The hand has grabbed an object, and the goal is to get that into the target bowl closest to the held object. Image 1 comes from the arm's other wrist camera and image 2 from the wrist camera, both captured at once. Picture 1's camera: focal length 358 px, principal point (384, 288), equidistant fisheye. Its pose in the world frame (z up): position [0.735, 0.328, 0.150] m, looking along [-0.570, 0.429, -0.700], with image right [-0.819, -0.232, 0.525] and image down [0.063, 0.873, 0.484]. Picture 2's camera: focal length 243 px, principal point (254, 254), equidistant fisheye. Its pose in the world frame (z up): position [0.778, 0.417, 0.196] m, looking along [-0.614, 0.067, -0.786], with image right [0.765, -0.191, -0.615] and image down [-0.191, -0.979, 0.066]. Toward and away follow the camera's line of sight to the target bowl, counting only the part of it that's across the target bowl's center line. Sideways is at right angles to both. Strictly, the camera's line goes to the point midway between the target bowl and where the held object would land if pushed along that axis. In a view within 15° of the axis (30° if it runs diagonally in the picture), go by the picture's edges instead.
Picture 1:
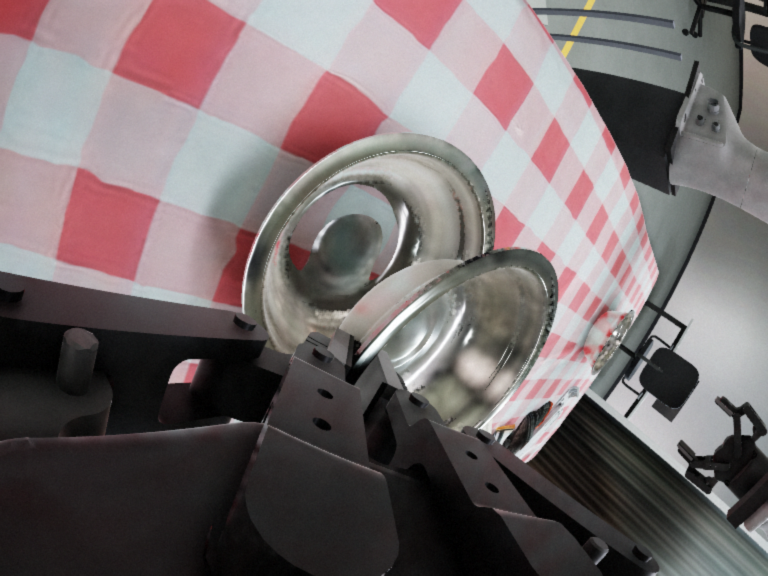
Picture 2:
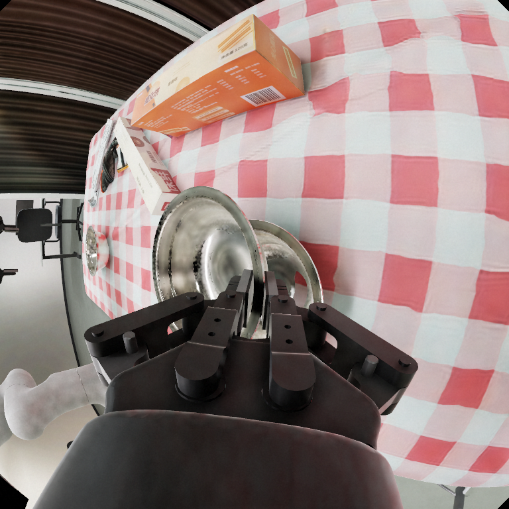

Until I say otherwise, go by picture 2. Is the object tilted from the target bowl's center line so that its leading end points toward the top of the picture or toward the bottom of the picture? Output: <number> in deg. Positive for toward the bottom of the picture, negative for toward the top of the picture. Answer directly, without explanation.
1.0
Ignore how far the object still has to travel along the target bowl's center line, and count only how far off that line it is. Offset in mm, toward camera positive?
-10 mm
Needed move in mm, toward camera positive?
10 mm
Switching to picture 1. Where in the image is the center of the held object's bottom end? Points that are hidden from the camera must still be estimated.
(400, 333)
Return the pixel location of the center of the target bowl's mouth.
(389, 284)
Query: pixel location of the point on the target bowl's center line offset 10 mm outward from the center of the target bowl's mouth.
(402, 295)
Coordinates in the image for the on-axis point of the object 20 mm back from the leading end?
(424, 357)
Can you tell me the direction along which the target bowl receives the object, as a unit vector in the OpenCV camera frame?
[-0.52, -0.48, 0.70]
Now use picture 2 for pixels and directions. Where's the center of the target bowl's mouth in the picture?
(250, 297)
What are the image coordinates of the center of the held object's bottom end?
(232, 270)
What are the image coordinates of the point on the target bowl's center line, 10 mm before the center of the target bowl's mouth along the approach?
(243, 299)
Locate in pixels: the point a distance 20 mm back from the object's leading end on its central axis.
(215, 272)
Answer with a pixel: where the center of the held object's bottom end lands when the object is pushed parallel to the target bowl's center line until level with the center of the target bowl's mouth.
(235, 269)
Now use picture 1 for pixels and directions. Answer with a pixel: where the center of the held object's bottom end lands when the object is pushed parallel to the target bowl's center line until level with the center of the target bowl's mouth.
(395, 328)
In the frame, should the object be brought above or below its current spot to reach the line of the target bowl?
Above
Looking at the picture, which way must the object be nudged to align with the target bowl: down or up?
Up
